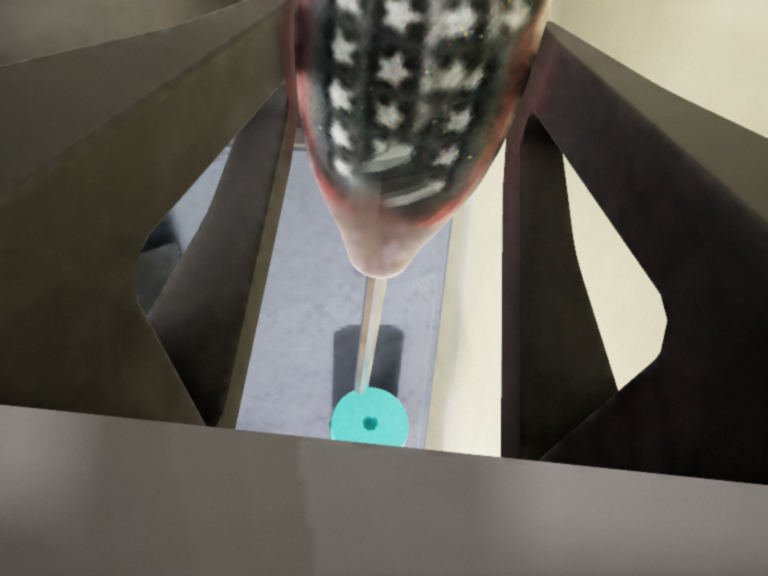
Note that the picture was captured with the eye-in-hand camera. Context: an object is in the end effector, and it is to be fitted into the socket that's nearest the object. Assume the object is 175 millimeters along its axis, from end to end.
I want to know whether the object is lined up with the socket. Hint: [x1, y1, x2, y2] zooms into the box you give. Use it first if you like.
[270, 330, 380, 440]
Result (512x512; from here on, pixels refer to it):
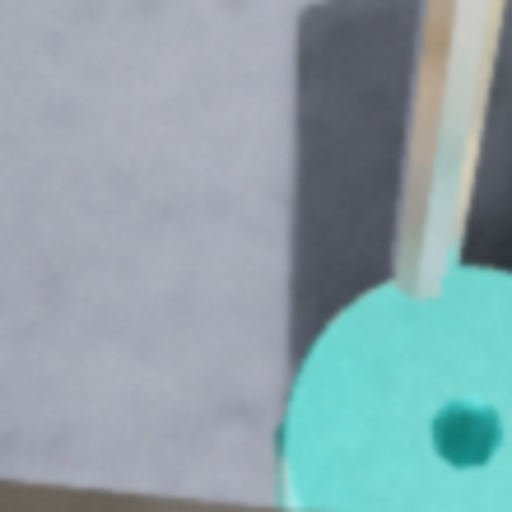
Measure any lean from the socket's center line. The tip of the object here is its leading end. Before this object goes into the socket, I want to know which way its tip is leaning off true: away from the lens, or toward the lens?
Away from the lens
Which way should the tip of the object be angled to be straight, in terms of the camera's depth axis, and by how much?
Toward the camera, 4°
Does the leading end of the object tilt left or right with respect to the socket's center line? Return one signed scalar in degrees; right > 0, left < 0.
-1
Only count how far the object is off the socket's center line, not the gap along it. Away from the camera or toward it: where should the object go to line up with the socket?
Toward it
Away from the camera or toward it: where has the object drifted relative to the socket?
Away from it
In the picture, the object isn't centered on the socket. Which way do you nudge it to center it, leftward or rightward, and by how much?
Rightward, 5.5 mm
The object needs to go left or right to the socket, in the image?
Right
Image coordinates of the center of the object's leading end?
[422, 274]
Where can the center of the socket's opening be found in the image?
[466, 432]
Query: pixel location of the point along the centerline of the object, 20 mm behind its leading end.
[437, 173]
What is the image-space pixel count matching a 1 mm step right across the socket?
11.6
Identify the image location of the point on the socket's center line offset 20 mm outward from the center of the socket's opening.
[482, 338]
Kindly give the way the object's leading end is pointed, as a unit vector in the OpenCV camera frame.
[-0.09, 0.51, 0.85]
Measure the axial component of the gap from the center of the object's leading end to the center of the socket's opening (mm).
26.8
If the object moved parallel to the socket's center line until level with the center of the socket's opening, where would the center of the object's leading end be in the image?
[406, 405]
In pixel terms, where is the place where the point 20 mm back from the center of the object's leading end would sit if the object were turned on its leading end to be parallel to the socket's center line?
[436, 156]
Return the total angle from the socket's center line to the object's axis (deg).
4
